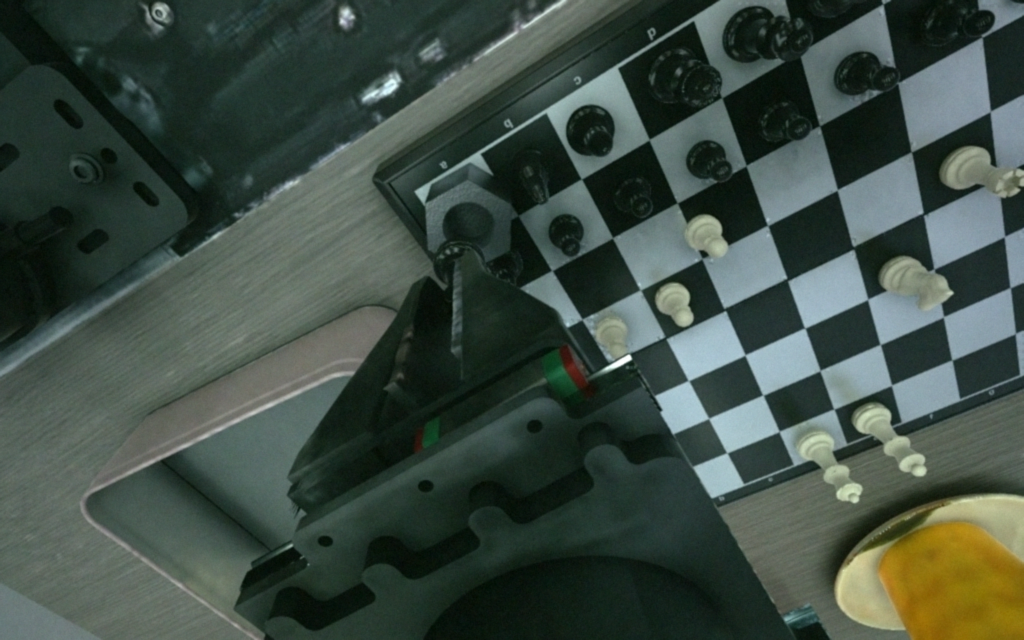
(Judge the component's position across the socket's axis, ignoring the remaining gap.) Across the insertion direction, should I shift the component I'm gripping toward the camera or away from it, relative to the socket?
I should shift it away from the camera.
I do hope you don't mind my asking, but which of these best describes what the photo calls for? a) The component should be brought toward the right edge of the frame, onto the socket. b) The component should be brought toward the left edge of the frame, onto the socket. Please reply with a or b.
a
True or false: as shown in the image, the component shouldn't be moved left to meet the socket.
True
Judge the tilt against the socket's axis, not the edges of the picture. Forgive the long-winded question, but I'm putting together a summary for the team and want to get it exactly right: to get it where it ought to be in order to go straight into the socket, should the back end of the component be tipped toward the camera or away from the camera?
Toward
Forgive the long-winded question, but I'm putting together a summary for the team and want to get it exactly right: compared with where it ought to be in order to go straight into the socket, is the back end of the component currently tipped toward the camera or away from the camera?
Away
